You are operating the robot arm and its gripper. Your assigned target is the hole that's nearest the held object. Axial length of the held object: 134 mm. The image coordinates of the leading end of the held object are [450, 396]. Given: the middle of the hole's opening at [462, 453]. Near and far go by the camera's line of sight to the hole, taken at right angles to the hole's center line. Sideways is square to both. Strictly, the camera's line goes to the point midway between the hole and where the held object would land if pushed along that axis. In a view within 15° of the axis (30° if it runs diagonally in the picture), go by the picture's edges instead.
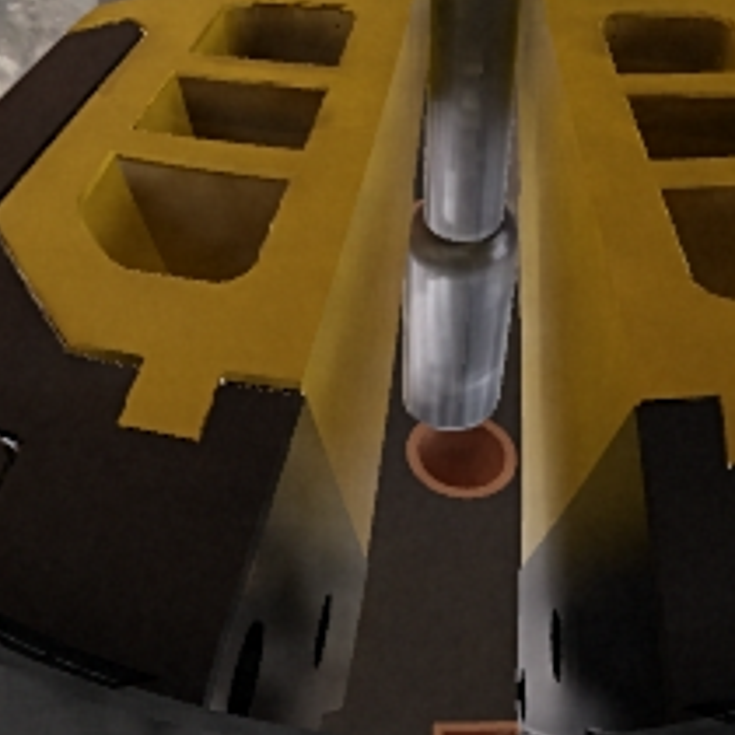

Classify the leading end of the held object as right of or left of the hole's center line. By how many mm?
Left, 6.0 mm
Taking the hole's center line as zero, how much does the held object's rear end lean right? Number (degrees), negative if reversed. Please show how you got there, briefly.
Leading end at [450, 396]
50 mm back along its center line: [459, 152]
If it were straight, that would be at [555, 167]
The difference has a component of 93.3 px left
At about 8.8 px/mm, that's 93.3 / 8.8 = 10.6 mm
Its rear end leans asin(10.6 / 50) = 12° that way, so its leading end points right
So: -12
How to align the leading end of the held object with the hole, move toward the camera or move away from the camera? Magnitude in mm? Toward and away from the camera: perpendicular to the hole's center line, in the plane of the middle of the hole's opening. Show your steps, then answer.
Leading end at [450, 396], hole at [462, 453]
Gap along the axis ≈ 33.7 mm
Pushed straight in, it lands at [402, 489]
Its miss has a component of 56.6 px toward the camera
Scale that way ≈ 4.63 px/mm
Offset = 56.6 / 4.63 = 12.2 mm
So: Away, 12.2 mm
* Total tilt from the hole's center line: 13°
